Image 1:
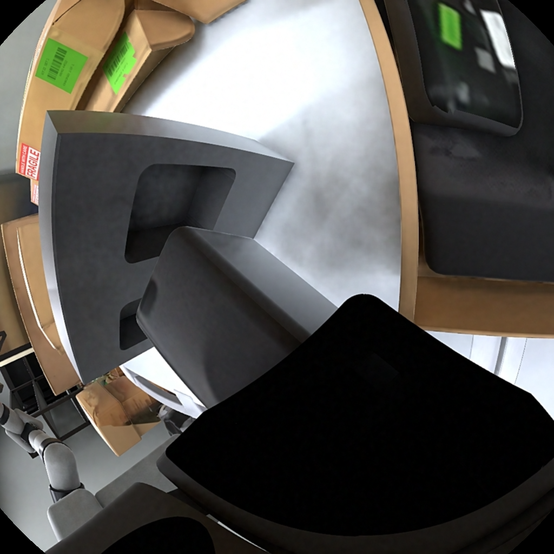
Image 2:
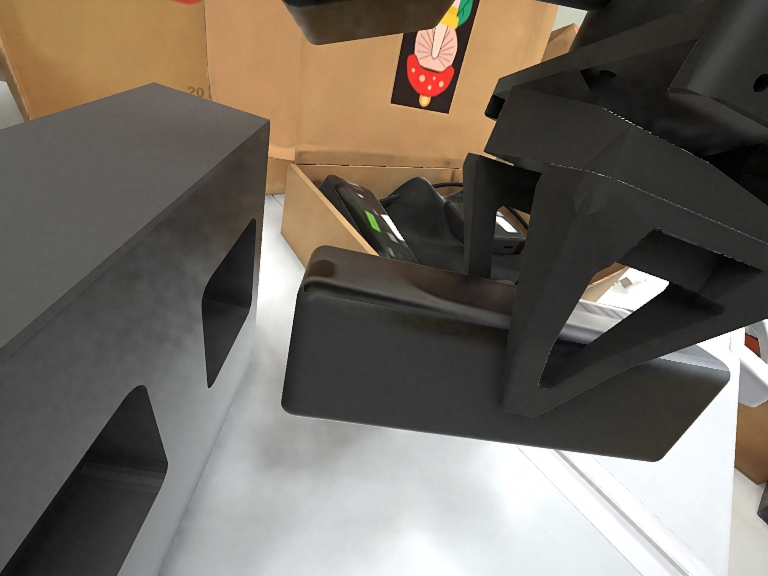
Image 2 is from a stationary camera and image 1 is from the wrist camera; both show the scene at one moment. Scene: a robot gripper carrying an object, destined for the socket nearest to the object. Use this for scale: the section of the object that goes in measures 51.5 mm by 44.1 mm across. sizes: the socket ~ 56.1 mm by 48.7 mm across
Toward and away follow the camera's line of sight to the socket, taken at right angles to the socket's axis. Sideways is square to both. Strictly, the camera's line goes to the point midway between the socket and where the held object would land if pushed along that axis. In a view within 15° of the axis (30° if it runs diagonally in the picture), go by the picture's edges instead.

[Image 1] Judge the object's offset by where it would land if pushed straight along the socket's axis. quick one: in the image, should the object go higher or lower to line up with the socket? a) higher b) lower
a
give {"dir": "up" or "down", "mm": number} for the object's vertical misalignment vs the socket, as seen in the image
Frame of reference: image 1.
{"dir": "down", "mm": 15}
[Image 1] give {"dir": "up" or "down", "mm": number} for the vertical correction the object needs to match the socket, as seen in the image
{"dir": "up", "mm": 15}
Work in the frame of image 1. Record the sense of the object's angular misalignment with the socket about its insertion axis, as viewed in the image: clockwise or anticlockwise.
clockwise
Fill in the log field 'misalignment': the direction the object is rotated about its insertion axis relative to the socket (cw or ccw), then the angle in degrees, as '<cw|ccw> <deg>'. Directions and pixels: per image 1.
cw 15.3
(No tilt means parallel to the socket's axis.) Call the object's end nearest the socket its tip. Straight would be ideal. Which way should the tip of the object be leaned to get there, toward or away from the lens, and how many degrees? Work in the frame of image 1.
Toward the lens, 4.0°
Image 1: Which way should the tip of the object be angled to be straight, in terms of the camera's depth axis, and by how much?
Toward the camera, 4.0°
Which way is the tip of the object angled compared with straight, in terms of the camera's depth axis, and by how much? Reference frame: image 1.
Away from the camera, 4.0°
